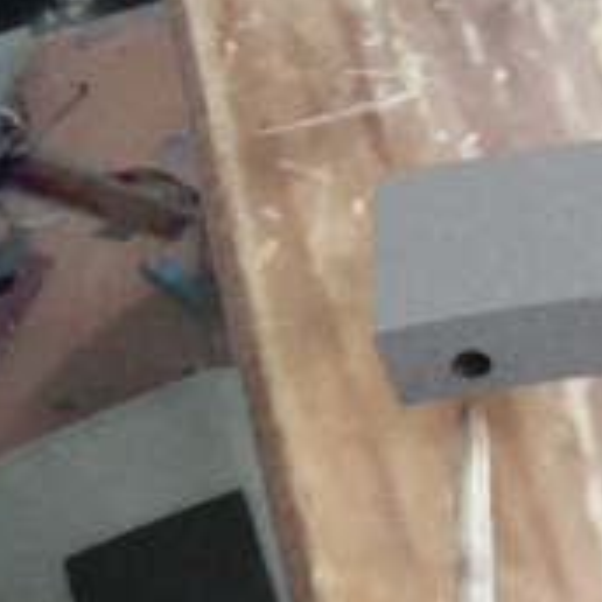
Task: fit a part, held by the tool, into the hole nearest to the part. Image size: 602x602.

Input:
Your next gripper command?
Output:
Tilt the part's back end 4 degrees towards the camera, pivoting on its leading end. Move the part 1 mm right and 2 mm towards the camera. Then slide it straight in.
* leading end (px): (468, 404)
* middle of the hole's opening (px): (471, 365)
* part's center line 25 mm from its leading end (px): (471, 550)
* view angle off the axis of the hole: 42 degrees
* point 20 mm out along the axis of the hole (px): (477, 465)
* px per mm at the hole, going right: 7.3
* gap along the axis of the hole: 7 mm
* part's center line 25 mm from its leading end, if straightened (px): (476, 541)
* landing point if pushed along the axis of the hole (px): (467, 373)
